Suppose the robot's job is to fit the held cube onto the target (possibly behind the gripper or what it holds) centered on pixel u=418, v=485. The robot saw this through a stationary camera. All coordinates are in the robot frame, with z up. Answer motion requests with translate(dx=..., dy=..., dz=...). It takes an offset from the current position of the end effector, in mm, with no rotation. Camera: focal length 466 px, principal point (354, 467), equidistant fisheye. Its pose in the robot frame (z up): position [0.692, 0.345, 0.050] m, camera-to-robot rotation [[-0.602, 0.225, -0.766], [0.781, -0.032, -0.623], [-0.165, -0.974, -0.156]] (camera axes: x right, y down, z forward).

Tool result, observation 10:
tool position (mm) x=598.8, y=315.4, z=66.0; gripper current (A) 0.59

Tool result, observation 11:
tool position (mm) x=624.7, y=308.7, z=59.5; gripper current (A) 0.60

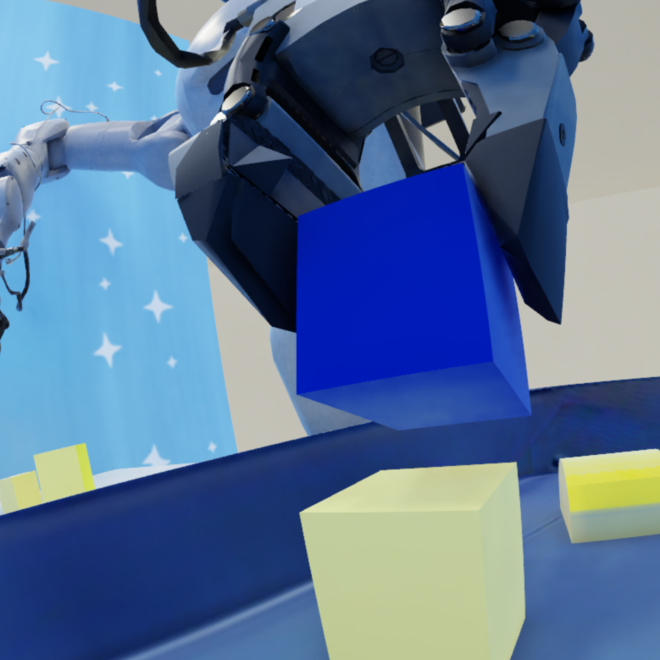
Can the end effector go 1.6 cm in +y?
translate(dx=0.0, dy=16.0, dz=0.0)
